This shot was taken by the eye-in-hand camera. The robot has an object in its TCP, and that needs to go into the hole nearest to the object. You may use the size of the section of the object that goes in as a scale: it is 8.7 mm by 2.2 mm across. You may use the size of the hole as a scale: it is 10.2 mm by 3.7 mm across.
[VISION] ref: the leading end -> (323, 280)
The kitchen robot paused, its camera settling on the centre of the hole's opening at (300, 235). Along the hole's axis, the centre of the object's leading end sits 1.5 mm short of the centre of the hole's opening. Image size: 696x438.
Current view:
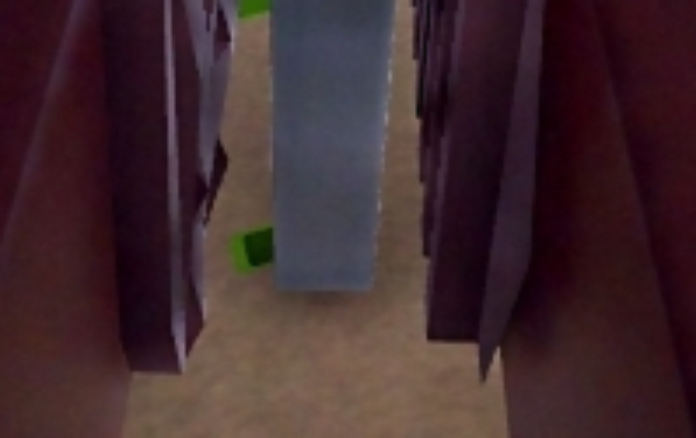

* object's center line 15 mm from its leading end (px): (329, 155)
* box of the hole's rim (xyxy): [241, 204, 360, 268]
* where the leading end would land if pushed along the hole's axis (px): (325, 291)
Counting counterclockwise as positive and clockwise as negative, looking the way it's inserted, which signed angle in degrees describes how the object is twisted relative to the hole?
-15°
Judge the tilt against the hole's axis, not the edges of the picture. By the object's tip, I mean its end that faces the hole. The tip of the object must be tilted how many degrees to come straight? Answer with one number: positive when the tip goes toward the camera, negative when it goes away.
+2°
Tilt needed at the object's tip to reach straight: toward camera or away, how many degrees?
Toward, 2°
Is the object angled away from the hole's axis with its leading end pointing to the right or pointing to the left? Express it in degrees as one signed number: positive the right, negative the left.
-8
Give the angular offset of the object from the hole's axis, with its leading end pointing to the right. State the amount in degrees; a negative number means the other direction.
-8
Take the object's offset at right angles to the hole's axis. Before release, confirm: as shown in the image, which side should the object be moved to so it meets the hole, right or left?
Left
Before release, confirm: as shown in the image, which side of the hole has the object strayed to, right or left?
Right
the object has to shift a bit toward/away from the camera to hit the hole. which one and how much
away, 6 mm
